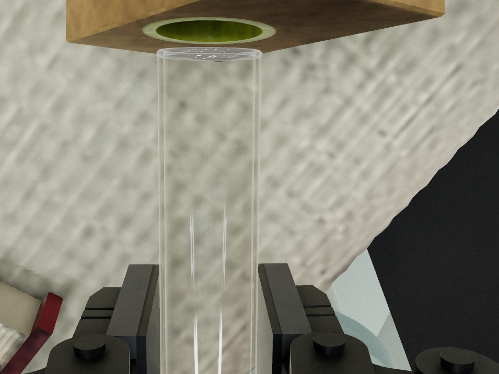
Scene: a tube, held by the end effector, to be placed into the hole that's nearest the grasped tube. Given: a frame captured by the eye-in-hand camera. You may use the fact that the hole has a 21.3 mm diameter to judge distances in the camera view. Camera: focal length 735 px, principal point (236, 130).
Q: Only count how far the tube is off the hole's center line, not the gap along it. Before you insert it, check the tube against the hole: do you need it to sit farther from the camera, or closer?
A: Farther
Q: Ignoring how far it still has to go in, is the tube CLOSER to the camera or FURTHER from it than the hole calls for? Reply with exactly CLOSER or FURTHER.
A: CLOSER
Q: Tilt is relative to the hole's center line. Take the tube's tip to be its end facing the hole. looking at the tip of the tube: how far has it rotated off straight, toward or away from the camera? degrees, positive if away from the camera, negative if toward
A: -14°
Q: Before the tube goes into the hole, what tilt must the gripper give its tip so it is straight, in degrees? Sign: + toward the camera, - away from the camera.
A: -14°
